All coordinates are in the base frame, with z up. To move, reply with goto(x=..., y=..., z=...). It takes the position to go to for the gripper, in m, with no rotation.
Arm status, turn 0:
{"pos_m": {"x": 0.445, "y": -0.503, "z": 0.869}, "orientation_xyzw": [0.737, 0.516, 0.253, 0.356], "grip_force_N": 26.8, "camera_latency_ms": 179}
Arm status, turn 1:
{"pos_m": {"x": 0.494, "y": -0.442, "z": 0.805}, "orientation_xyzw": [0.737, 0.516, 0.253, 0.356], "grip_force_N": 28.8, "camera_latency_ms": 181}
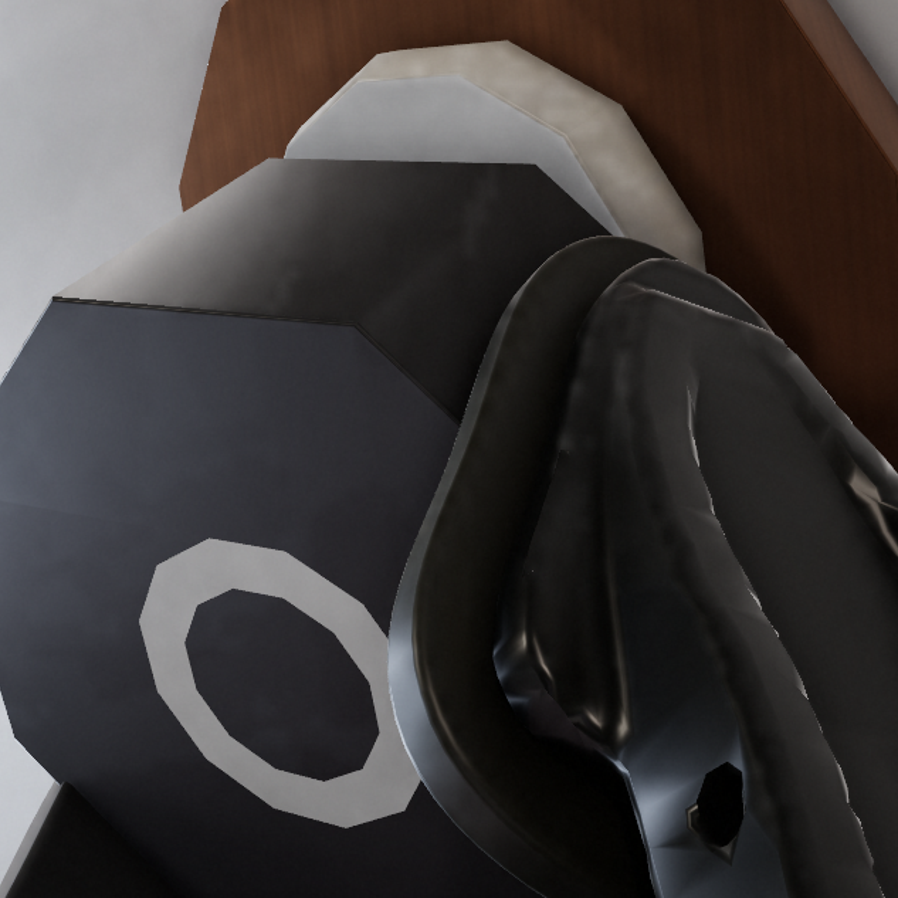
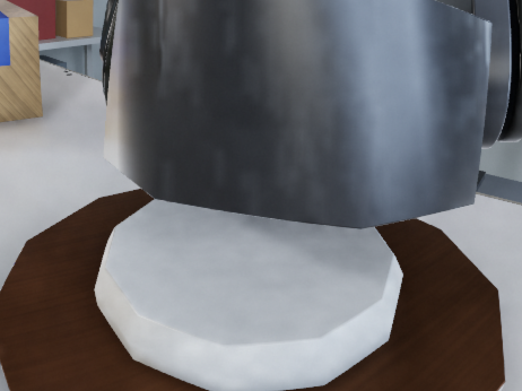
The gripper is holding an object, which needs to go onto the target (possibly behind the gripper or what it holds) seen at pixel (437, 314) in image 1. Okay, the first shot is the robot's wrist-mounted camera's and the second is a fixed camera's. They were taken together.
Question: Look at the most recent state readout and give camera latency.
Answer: 181 ms

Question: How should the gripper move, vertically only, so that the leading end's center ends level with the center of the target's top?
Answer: goto(x=0.494, y=-0.442, z=0.797)

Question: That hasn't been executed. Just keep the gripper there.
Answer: goto(x=0.494, y=-0.442, z=0.805)
